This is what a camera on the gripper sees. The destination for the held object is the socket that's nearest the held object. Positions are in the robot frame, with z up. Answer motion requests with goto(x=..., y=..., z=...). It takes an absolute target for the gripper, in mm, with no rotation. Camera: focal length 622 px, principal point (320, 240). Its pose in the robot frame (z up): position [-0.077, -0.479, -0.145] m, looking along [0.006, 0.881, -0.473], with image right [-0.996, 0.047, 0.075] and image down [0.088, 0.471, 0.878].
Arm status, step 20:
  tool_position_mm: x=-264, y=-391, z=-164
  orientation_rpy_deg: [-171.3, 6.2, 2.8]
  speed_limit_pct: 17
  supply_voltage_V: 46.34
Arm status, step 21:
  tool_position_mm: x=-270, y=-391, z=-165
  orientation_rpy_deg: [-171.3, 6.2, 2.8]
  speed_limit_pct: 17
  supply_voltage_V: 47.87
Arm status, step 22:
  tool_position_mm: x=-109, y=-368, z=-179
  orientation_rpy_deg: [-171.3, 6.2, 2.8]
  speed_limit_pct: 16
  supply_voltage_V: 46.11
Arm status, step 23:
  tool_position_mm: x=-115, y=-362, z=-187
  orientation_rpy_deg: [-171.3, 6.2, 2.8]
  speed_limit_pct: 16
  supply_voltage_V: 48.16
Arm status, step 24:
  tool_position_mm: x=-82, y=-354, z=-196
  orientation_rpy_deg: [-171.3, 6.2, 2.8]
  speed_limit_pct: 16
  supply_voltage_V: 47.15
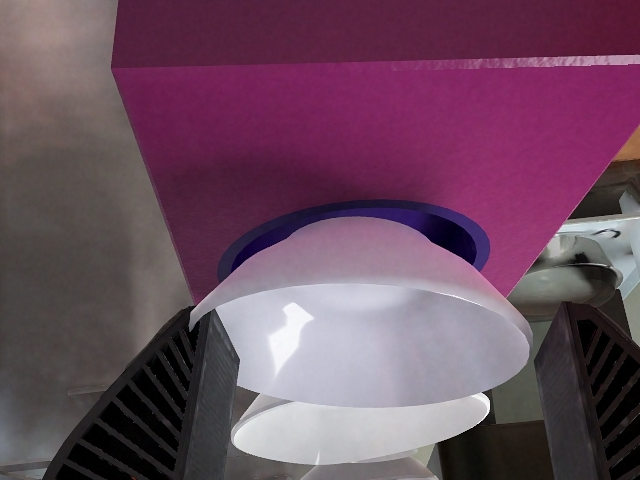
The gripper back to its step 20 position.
goto(x=-264, y=-391, z=-164)
